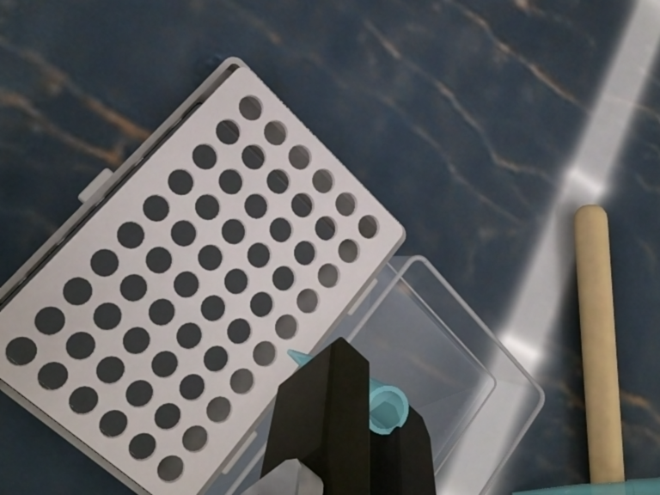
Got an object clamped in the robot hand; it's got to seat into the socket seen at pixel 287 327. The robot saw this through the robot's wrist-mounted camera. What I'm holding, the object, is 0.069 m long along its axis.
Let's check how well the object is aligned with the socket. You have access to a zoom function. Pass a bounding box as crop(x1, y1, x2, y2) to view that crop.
crop(230, 290, 330, 390)
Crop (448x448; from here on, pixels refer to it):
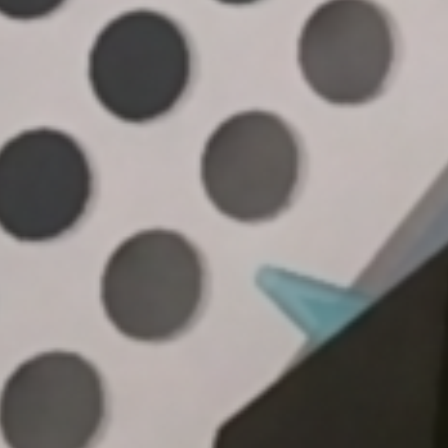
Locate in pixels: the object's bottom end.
(266,277)
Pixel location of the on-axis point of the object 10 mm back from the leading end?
(311,303)
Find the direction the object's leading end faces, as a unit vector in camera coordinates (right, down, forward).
[-0.32, -0.02, 0.95]
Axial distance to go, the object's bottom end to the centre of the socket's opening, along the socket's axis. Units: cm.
1.4 cm
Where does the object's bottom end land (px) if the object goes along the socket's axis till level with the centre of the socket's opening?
(194,255)
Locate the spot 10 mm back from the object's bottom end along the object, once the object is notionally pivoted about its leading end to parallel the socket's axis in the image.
(322,295)
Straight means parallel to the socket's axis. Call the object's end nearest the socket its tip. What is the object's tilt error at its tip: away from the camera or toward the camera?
The tip is off by 3° away from the camera.
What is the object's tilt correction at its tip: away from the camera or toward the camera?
The tip needs 3° toward the camera.
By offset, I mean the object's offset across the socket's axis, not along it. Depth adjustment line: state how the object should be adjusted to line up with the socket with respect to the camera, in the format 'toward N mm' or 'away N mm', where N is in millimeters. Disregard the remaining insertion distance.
away 3 mm
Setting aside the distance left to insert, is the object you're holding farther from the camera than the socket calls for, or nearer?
Nearer
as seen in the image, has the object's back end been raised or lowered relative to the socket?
it's been lowered.
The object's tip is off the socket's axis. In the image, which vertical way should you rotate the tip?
Down
